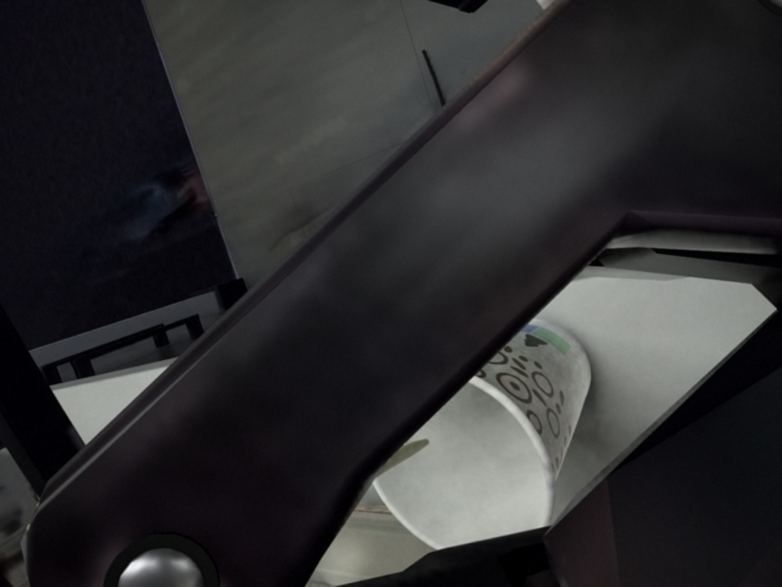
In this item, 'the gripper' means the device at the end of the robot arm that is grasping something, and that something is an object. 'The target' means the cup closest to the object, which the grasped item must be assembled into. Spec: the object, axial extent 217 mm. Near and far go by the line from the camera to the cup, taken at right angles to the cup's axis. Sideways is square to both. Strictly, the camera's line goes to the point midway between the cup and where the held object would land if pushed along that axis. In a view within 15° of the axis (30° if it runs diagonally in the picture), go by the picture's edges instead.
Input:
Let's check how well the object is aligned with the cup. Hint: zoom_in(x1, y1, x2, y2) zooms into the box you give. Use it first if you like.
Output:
zoom_in(230, 150, 640, 560)
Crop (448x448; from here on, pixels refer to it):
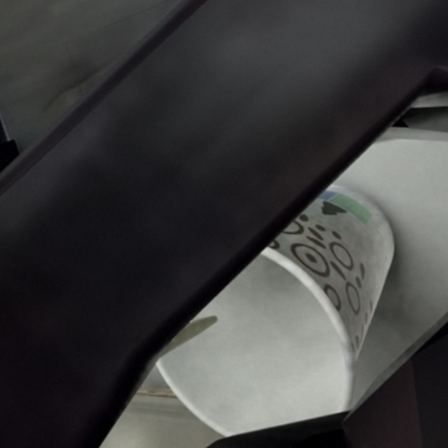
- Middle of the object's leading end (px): (214, 318)
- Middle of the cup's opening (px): (238, 347)
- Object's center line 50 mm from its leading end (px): (174, 347)
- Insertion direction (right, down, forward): [0.53, -0.26, 0.81]
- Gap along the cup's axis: 0.005 m
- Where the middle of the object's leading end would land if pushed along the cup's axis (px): (221, 312)
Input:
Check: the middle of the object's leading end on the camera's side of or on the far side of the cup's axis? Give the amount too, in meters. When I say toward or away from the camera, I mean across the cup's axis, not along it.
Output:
Camera's side, 0.006 m
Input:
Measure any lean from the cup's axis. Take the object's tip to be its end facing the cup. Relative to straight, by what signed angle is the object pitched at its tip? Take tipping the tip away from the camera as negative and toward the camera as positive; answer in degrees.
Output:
-24°
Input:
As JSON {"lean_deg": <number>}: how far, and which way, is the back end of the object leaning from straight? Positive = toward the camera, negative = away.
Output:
{"lean_deg": 24}
